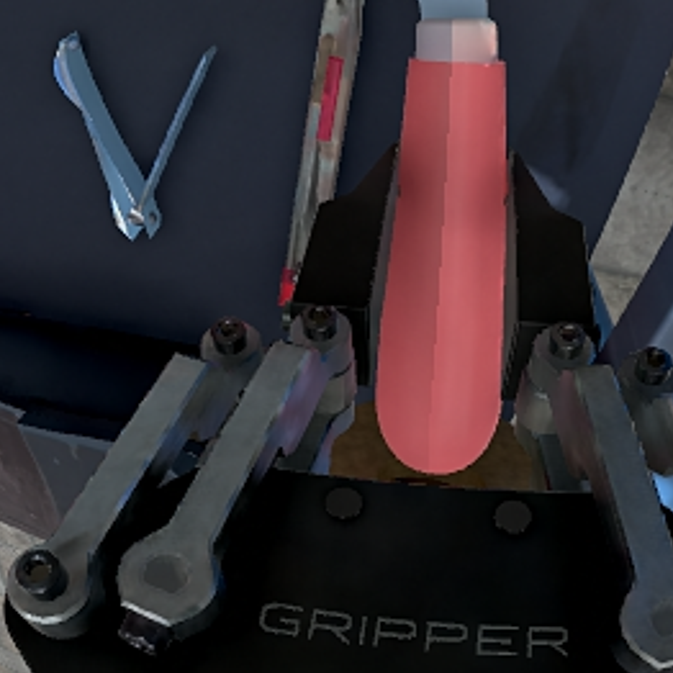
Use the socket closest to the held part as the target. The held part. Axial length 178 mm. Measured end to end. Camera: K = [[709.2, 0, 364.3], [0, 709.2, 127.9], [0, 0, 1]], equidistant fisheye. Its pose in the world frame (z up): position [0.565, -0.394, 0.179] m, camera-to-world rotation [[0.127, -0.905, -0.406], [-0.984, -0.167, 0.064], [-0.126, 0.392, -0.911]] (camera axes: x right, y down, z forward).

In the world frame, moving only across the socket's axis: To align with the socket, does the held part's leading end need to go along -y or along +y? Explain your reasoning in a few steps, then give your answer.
Move right ≈ 1.9 mm, along [0.01, -0.99, 0.17]
Move to the far side ≈ -1.9 mm, along [0.00, -0.17, -0.99]
y: 1.9 × -0.99 + -1.9 × -0.17 = -1.6 mm
Final answer: -y

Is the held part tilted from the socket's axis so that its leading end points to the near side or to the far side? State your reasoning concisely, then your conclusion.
Leading end at (434, 460)
50 mm back along its center line: (441, 291)
If it were straight, that would be at (474, 318)
The difference has a component of 22.7 px to the far side
At about 2.62 px/mm, that's 22.7 / 2.62 = 8.7 mm
Its rear end leans asin(8.7 / 50) = 10° that way, so its leading end points to the near side
Final answer: near side

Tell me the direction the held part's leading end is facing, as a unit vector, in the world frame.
[-0.97, -0.16, 0.20]

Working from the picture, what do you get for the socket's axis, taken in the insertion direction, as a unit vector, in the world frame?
[-1.00, -0.01, 0.00]

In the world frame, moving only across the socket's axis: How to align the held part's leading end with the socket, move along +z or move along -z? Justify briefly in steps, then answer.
Move right ≈ 1.9 mm, along [0.01, -0.99, 0.17]
Move to the far side ≈ -1.9 mm, along [0.00, -0.17, -0.99]
z: 1.9 × 0.17 + -1.9 × -0.99 = 2.2 mm
Final answer: +z

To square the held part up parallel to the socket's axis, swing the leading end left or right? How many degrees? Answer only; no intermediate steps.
10 deg left

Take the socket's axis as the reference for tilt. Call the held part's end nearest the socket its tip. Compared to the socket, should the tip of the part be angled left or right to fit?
Left.

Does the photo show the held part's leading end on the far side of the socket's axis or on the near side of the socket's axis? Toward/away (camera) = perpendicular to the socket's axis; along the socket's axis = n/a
far side

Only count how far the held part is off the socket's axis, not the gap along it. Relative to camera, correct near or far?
Near
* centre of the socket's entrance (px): (433, 488)
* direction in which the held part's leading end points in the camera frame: [0.01, 0.98, 0.20]
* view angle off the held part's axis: 52 deg
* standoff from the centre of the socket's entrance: 9.5 mm
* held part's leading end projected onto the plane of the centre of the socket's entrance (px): (428, 481)
